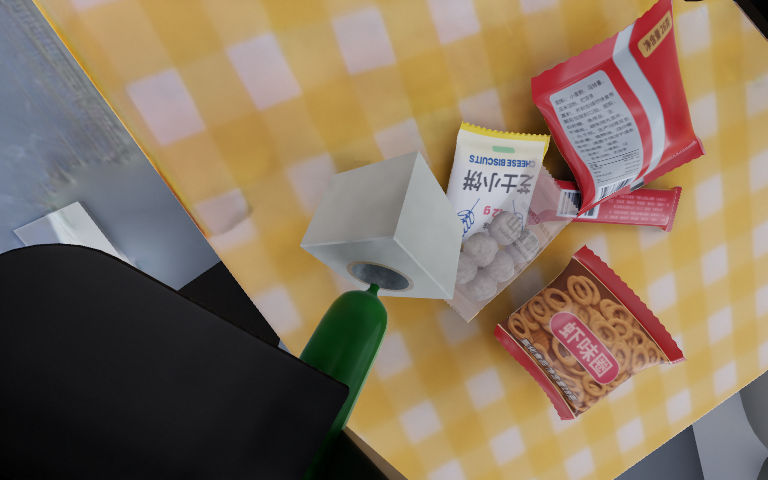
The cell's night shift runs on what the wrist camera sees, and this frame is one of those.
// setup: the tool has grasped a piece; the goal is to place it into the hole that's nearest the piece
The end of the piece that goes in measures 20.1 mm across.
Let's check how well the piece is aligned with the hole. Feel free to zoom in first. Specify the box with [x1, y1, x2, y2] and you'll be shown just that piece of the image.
[250, 200, 470, 420]
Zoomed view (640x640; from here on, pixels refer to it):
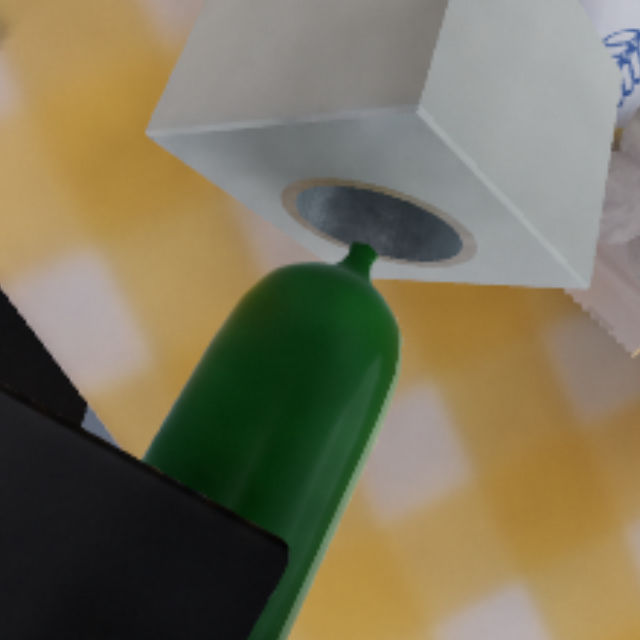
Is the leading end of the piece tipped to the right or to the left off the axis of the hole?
right
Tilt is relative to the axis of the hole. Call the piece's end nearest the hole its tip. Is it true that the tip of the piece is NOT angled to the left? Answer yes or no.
yes
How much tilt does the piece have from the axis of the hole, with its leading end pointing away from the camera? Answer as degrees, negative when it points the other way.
1
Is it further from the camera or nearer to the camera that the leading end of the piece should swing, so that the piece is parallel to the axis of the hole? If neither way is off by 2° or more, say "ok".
ok
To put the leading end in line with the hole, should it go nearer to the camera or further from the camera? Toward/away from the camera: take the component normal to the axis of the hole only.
further
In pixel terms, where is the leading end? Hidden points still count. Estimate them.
(368, 243)
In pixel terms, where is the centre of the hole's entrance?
(377, 226)
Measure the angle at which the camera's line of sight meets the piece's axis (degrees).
71
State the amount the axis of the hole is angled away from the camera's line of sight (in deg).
70
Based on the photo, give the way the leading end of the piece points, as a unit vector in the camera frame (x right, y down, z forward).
[0.42, -0.78, 0.47]
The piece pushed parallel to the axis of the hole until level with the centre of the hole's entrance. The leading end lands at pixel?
(376, 214)
